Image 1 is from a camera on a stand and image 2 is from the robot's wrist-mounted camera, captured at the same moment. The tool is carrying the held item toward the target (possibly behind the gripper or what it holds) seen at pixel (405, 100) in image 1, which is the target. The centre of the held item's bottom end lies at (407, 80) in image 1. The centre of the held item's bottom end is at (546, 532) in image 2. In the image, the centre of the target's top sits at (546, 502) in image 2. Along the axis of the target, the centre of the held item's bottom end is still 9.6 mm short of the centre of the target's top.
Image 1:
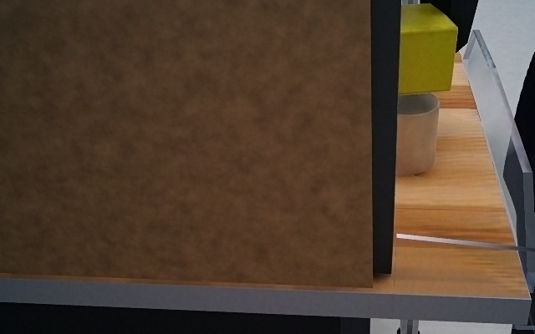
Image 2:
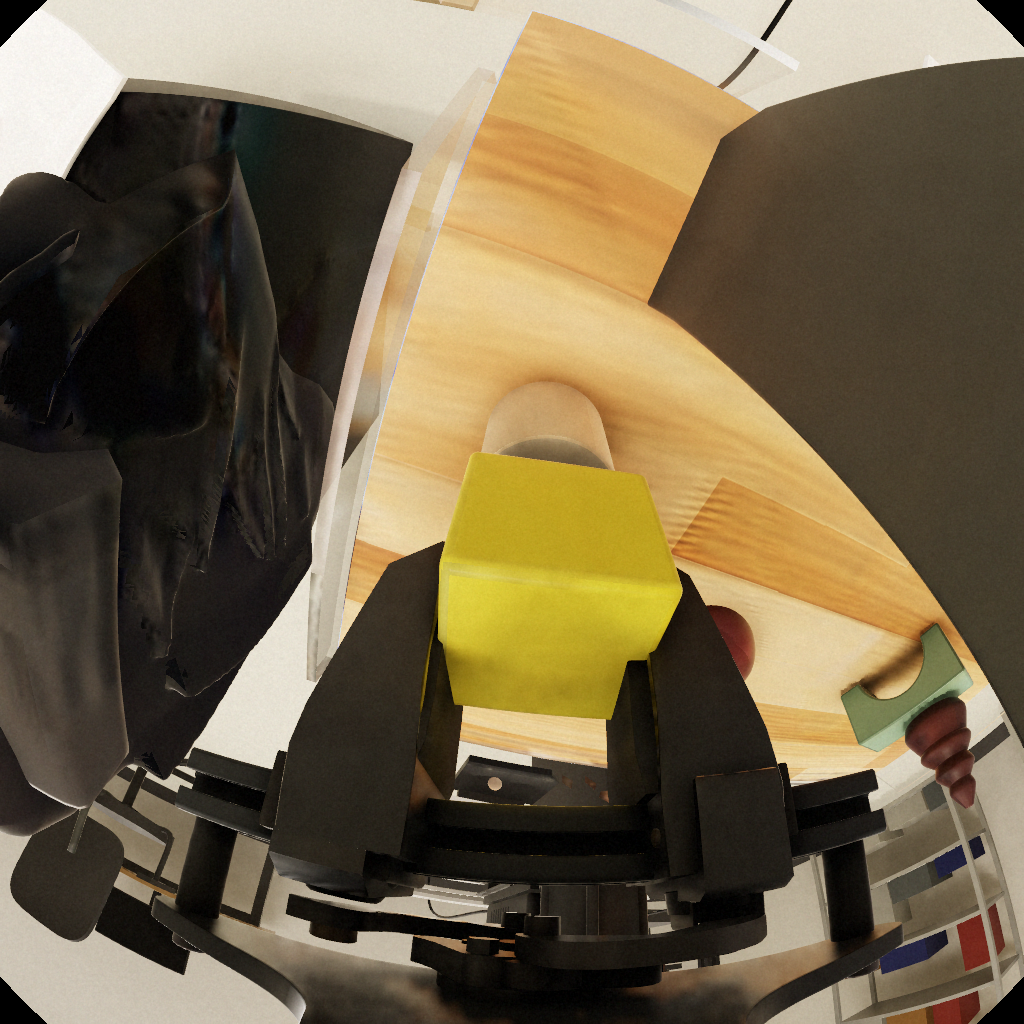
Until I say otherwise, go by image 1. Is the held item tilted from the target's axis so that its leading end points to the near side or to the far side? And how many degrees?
Far side, 1°
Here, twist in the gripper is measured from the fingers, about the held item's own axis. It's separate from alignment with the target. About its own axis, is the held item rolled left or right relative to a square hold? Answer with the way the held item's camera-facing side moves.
Left
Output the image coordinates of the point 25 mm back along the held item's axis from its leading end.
(411, 24)
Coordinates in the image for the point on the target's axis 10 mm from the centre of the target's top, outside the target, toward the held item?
(407, 79)
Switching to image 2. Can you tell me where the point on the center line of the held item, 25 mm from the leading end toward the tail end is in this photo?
(545, 640)
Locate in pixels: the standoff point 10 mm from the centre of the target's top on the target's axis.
(546, 534)
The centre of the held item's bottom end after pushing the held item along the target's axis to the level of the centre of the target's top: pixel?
(546, 502)
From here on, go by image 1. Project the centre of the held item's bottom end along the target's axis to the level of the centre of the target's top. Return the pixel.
(406, 100)
